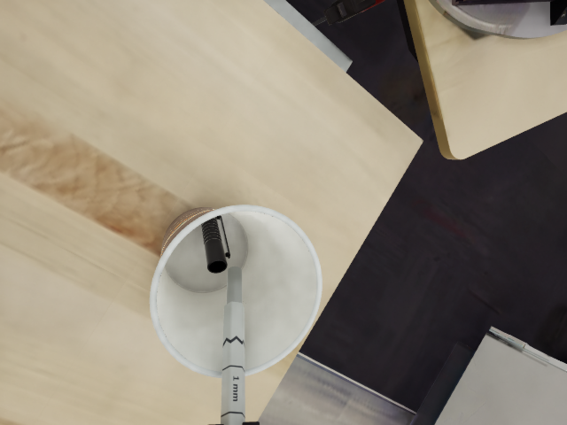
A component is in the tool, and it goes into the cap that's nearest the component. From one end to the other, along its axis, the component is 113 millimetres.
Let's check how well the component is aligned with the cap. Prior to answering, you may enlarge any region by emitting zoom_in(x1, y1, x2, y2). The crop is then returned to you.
zoom_in(170, 210, 270, 310)
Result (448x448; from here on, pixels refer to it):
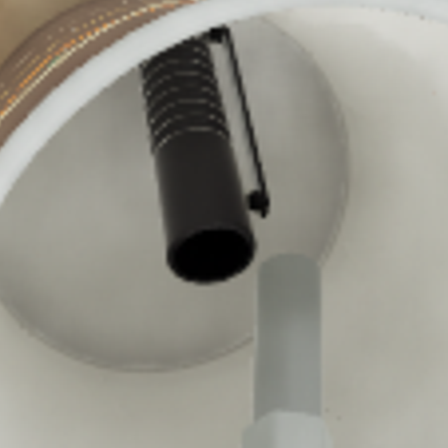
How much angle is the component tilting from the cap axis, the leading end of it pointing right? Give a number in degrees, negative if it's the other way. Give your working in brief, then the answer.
Leading end at (289, 275)
20 mm back along its center line: (287, 394)
If it were straight, that would be at (315, 391)
The difference has a component of 28.0 px left
At about 7.94 px/mm, that's 28.0 / 7.94 = 3.5 mm
Its back end leans asin(3.5 / 20) = 10° that way, so its leading end points right
Answer: 10
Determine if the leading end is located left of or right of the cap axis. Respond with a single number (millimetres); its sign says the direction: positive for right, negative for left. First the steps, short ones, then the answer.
Leading end at (289, 275), cap at (212, 254)
Gap along the axis ≈ 6.2 mm
Pushed straight in, it lands at (281, 241)
Its miss has a component of 70.3 px right
Scale that way ≈ 7.38 px/mm
Offset = 70.3 / 7.38 = 9.5 mm
Answer: 9.5
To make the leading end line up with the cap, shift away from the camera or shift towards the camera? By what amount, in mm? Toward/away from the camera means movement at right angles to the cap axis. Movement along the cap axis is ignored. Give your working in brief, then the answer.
Leading end at (289, 275), cap at (212, 254)
Gap along the axis ≈ 6.2 mm
Pushed straight in, it lands at (281, 241)
Its miss has a component of 2.8 px away from the camera
Scale that way ≈ 4.87 px/mm
Offset = 2.8 / 4.87 = 0.6 mm
Answer: 0.6 mm towards
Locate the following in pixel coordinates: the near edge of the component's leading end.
(285, 253)
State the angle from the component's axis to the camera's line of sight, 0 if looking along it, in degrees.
48
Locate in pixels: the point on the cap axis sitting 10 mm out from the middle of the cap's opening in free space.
(222, 310)
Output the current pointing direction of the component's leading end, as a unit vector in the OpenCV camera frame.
[-0.08, -0.65, 0.76]
